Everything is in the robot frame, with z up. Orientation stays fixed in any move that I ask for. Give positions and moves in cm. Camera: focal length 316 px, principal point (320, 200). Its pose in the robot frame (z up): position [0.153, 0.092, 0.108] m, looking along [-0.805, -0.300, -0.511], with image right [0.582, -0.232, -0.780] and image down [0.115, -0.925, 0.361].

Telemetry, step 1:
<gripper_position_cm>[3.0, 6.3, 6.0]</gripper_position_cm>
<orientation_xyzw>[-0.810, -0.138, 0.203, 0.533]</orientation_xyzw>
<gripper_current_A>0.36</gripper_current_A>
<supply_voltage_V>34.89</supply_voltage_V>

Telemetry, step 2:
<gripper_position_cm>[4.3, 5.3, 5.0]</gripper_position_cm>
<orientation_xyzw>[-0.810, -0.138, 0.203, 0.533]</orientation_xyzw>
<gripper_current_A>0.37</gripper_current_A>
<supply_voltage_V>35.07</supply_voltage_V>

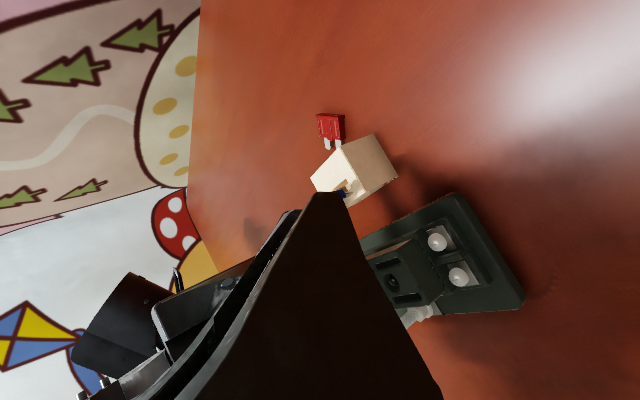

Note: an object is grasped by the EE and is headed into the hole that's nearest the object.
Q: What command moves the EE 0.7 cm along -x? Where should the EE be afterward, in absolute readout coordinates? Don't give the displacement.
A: [3.6, 5.3, 5.0]
